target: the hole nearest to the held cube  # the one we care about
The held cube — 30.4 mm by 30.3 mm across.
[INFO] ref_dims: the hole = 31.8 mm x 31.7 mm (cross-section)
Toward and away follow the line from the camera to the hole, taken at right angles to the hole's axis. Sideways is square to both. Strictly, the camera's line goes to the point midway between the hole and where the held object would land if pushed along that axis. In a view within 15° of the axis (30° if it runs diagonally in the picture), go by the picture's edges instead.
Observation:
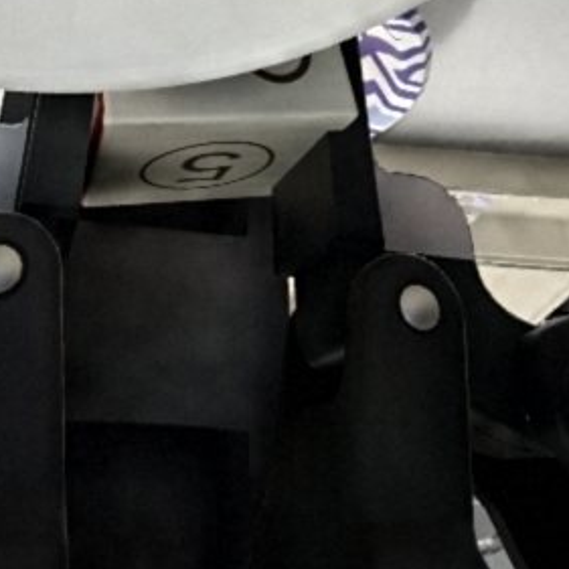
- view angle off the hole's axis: 24.5 degrees
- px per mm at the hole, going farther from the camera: 5.2
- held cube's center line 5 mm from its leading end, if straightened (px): [177, 96]
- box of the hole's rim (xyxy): [56, 46, 248, 237]
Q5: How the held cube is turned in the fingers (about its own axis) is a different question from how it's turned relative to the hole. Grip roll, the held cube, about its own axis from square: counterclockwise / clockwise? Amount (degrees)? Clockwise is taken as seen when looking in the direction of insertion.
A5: 10.0 degrees counterclockwise
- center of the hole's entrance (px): [160, 137]
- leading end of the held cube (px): [171, 110]
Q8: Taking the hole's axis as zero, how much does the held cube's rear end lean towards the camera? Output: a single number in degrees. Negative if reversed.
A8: -0.5
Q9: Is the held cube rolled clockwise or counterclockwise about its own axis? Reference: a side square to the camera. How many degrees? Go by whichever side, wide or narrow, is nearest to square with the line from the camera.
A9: 29.4 degrees counterclockwise
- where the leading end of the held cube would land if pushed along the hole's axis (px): [159, 135]
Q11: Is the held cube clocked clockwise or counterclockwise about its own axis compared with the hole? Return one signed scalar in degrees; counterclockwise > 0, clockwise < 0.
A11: +10.0
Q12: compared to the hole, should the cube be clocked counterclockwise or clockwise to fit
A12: clockwise
